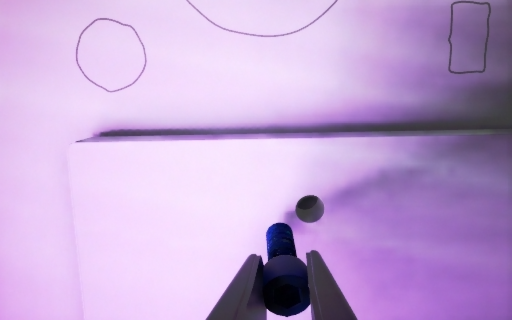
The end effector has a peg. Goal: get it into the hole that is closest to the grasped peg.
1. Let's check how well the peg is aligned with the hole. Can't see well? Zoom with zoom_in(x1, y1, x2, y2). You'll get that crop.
zoom_in(210, 170, 360, 320)
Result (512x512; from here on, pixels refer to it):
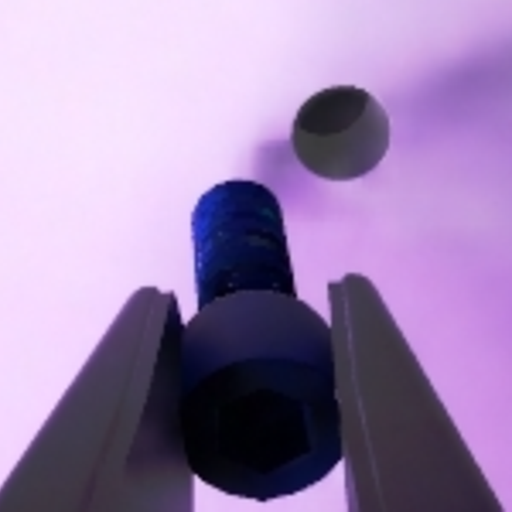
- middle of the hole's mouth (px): [341, 133]
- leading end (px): [236, 215]
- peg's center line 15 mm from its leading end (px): [249, 318]
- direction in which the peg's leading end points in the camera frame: [-0.01, -0.36, 0.93]
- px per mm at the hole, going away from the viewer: 10.4
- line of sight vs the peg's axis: 32 degrees
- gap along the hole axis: 7.1 mm
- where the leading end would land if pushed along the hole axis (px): [232, 188]
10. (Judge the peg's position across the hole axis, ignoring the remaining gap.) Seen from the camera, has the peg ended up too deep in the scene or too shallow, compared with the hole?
Too deep
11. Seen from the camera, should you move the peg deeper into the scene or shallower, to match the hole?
Shallower
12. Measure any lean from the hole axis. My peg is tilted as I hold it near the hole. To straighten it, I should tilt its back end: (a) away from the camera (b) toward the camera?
b
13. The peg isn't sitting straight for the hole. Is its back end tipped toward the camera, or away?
Away
